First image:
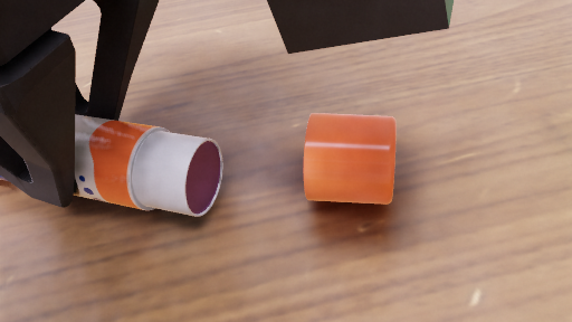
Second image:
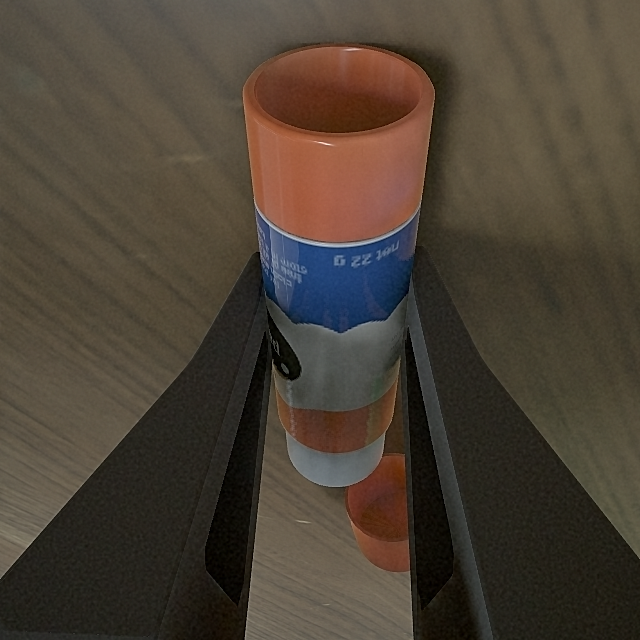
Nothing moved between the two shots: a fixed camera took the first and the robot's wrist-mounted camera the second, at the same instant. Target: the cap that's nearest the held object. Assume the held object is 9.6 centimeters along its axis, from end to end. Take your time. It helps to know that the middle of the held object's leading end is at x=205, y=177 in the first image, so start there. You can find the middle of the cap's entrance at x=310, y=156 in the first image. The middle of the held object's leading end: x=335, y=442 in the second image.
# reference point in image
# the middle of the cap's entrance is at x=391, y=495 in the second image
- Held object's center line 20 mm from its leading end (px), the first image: x=149, y=167
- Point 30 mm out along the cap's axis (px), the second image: x=382, y=441
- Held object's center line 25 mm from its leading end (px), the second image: x=335, y=385
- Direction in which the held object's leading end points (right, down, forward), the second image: [0.01, 0.66, 0.75]
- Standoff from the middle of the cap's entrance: 31 mm
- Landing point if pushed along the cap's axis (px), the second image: x=350, y=497
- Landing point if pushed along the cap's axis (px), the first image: x=305, y=183

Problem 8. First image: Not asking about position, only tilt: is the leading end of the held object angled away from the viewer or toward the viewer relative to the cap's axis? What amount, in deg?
Toward, 6°

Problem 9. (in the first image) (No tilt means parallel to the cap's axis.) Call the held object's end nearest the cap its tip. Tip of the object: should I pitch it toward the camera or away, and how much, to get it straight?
Away, 6°

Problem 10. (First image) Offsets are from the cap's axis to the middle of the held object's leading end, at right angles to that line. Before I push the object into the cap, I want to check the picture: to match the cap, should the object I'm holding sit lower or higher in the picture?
higher

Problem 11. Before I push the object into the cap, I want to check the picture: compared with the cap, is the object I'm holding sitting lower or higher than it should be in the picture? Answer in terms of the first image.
lower

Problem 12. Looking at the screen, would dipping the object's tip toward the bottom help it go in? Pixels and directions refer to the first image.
No

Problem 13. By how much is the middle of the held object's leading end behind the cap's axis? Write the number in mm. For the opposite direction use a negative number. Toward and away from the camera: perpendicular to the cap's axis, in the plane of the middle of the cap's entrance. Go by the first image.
-8

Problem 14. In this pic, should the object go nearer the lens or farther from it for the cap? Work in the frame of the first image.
Farther

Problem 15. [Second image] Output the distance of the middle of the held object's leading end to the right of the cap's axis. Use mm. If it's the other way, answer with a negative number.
-12
